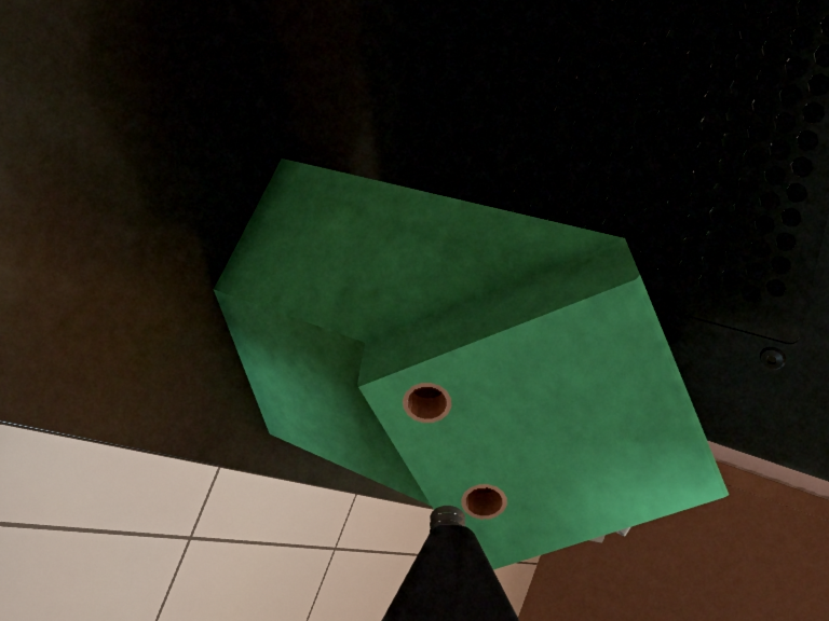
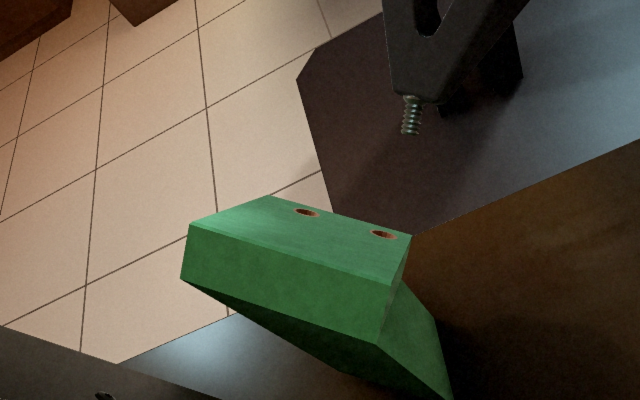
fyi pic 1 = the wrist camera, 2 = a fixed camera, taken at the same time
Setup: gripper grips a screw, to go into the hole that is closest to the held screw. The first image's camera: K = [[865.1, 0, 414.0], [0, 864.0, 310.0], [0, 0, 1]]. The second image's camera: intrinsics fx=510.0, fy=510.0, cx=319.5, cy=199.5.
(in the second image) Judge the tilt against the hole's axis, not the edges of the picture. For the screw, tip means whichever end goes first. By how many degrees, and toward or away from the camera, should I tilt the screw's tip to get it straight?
1.9 degrees, away from the camera.
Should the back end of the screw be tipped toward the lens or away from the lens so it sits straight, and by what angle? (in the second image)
Toward the lens, 1.9°
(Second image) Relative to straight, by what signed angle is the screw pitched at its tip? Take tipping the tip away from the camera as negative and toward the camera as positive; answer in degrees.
+1.9°
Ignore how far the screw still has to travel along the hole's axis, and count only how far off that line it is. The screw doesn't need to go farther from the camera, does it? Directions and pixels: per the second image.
Yes, it does.
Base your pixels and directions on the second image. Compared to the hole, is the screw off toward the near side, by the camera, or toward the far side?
Toward the near side, 4 mm.
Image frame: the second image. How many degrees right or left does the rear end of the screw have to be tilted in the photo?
3.0° right.
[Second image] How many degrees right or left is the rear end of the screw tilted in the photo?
3.0° left.
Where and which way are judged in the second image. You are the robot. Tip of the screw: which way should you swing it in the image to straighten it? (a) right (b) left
b
